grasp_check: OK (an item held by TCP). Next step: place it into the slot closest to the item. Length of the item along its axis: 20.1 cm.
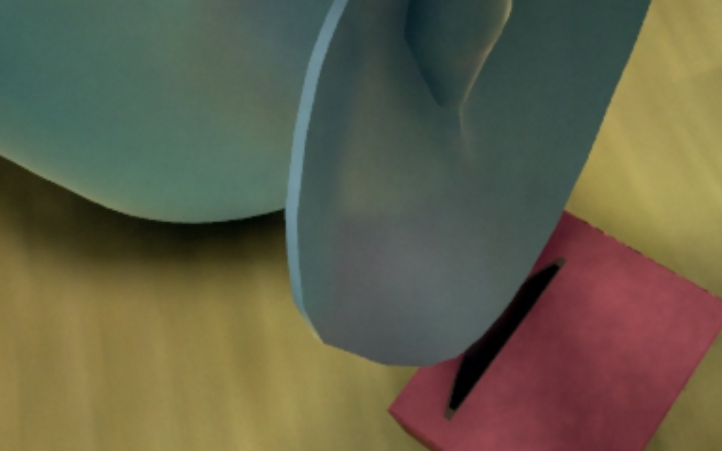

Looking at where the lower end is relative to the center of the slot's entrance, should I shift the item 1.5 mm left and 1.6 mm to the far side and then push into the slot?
Not yet. That move goes the wrong way. Tilt the item's top 3 degrees right and 4 degrees to the near side, pivoting on its lower end. Shift the item 1.5 mm left and 1.6 mm to the near side. Then push it straight in.
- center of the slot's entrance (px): [497, 329]
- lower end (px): [503, 306]
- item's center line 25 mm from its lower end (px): [493, 248]
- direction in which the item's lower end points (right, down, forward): [0.18, 0.42, 0.89]
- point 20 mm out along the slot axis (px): [494, 296]
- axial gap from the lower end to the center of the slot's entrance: 10.0 mm
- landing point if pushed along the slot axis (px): [503, 322]
